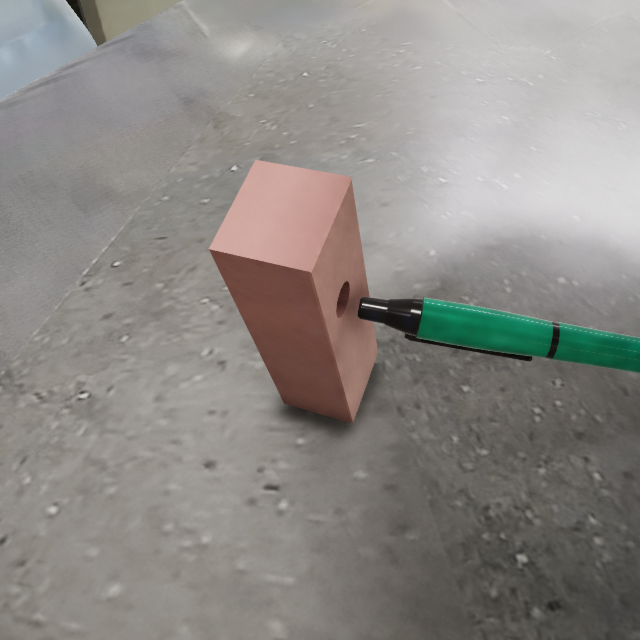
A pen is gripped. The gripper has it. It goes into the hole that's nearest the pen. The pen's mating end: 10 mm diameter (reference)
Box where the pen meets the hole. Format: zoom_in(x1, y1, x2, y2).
zoom_in(300, 210, 480, 390)
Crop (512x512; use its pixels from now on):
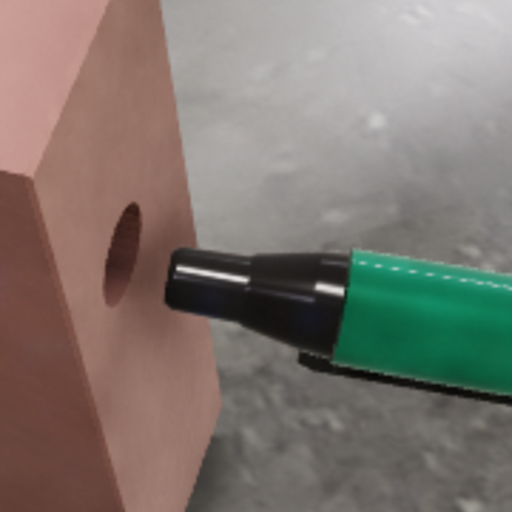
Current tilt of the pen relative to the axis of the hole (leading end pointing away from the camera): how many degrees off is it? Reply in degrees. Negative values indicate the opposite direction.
-11.7
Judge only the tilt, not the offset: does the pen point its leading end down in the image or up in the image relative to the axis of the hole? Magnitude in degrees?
Down, 3.6°
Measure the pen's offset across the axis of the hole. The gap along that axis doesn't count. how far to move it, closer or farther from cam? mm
closer, 5.8 mm
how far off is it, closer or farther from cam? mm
farther, 5.8 mm
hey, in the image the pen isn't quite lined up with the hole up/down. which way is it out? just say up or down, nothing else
down
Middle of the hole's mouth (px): (122, 255)
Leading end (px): (167, 276)
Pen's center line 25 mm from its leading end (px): (416, 319)
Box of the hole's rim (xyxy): [103, 202, 141, 308]
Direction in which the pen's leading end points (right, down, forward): [-0.98, -0.17, 0.09]
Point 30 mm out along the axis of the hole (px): (424, 326)
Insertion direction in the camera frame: [-0.93, -0.23, 0.29]
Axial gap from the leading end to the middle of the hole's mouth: 3.4 mm
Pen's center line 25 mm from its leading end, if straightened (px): (412, 334)
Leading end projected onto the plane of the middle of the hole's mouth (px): (135, 268)
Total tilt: 12.2°
